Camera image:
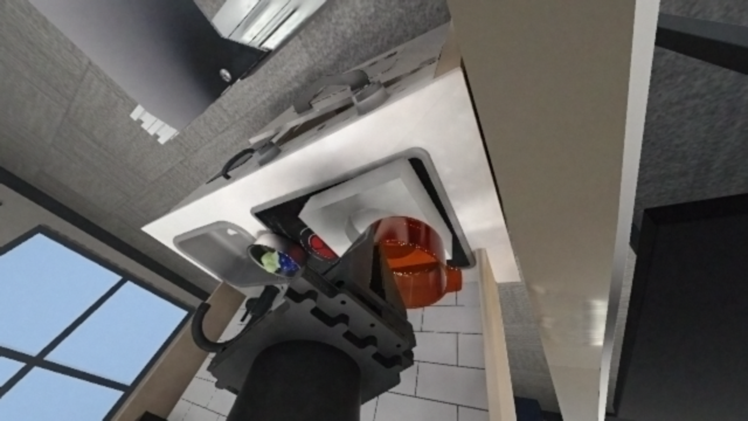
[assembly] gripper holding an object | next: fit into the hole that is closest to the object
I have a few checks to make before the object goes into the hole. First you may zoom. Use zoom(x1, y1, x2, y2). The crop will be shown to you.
zoom(280, 160, 480, 360)
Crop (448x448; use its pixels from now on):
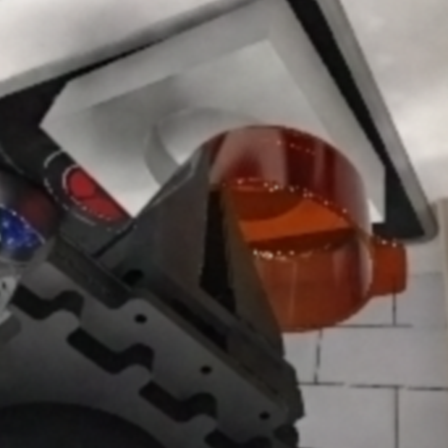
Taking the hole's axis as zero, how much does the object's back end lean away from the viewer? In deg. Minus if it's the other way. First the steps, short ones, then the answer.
If it were straight, the object would be seen about 53° from end-on
It's seen about 44° from end-on
Its back end leans 53 - 44 = 9° toward the viewer, so its leading end points away from the viewer
Final answer: -9
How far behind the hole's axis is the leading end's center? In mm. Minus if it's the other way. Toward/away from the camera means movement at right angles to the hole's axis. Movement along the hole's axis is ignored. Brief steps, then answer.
Leading end at (271, 195), hole at (224, 170)
Gap along the axis ≈ 20.1 mm
Pushed straight in, it lands at (278, 161)
Its miss has a component of 21.9 px toward the viewer
Scale that way ≈ 1.35 px/mm
Offset = 21.9 / 1.35 = 16.2 mm
Final answer: -16.2
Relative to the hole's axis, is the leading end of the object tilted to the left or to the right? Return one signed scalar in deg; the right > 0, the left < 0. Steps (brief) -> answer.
Leading end at (271, 195)
30 mm back along its center line: (263, 249)
If it were straight, that would be at (260, 255)
The difference has a component of 1.7 px to the right
At about 2.57 px/mm, that's 1.7 / 2.57 = 0.7 mm
Its back end leans asin(0.7 / 30) = 1° that way, so its leading end points to the left
Final answer: -1
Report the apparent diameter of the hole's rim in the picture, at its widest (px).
170 px
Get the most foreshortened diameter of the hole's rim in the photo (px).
107 px
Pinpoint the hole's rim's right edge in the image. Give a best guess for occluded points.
(307, 191)
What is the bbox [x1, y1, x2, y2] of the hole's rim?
[143, 107, 309, 221]
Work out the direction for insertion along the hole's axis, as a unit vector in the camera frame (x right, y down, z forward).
[0.24, -0.68, 0.70]
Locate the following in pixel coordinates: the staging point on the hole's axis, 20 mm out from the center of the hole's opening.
(214, 202)
